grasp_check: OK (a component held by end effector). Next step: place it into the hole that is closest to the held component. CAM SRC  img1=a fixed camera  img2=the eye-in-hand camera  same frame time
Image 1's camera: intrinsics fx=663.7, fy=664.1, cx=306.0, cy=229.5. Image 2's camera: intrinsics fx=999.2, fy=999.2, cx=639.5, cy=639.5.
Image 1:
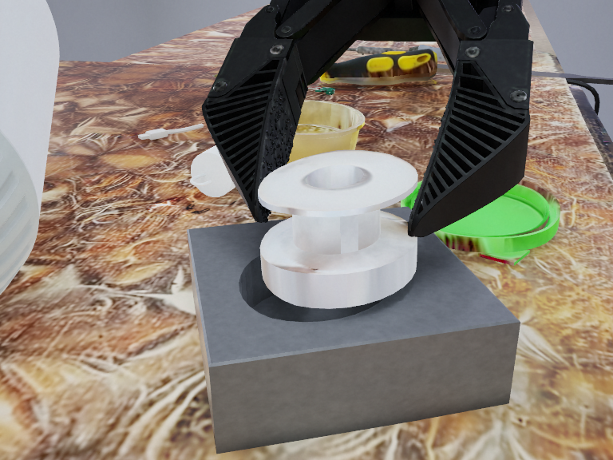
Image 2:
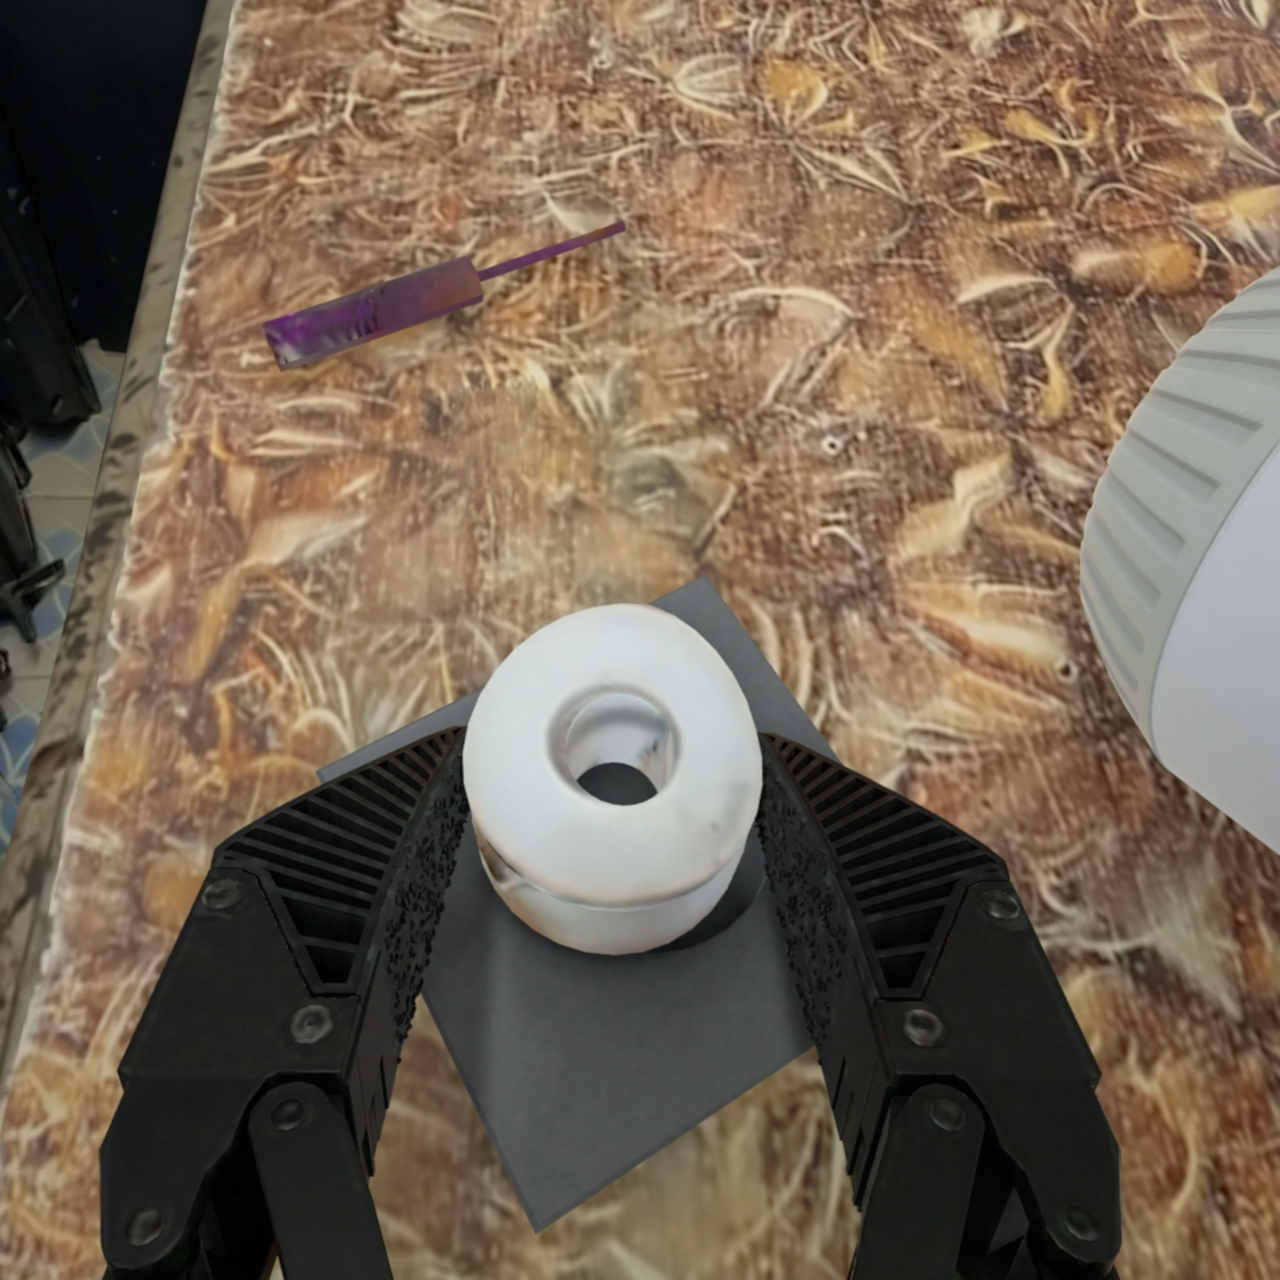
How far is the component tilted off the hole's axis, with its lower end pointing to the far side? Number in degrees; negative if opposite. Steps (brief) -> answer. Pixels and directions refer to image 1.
Lower end at x=335, y=264
30 mm back along its center line: x=332, y=179
If it were straight, that would be at x=335, y=178
The difference has a component of 0.9 px to the near side
At about 1.11 px/mm, that's 0.9 / 1.11 = 0.8 mm
Its upper end leans asin(0.8 / 30) = 2° that way, so its lower end points to the far side
Answer: 2
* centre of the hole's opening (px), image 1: x=312, y=278
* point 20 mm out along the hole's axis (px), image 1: x=312, y=223
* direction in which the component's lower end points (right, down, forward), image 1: [0.04, 0.90, 0.44]
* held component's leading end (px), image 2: x=615, y=808
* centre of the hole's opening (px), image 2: x=651, y=808
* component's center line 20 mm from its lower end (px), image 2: x=619, y=767
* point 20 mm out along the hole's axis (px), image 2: x=657, y=772
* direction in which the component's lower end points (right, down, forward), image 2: [-0.06, 0.50, 0.87]
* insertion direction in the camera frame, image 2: [-0.04, 0.47, 0.88]
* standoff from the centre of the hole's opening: 5.4 mm
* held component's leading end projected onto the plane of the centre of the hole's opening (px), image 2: x=614, y=816
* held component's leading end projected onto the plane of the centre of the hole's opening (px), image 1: x=335, y=278
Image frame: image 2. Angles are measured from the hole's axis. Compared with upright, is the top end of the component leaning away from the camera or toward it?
away
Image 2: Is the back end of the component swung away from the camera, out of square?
Yes
